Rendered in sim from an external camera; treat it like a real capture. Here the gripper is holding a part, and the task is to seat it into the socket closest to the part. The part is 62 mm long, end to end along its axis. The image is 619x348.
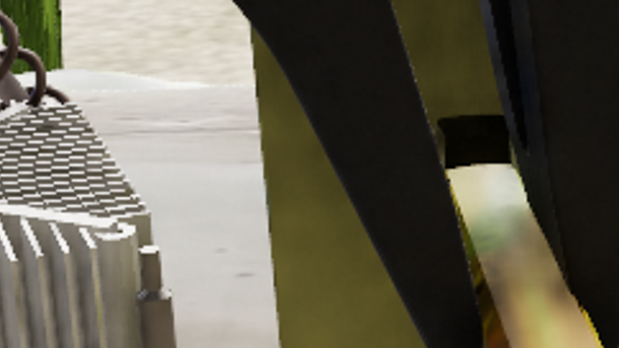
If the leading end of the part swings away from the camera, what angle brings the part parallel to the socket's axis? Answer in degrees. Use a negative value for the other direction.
-1

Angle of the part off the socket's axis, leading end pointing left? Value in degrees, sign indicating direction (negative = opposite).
+8

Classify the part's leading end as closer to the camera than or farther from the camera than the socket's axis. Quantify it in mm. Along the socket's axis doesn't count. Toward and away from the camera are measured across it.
0.2 mm closer
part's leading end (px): (478, 196)
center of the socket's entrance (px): (476, 153)
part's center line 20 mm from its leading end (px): (514, 285)
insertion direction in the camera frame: [0.04, -0.33, 0.94]
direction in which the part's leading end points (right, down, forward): [-0.09, -0.31, 0.95]
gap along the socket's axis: 11.8 mm
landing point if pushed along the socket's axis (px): (478, 151)
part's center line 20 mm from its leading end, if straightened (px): (479, 290)
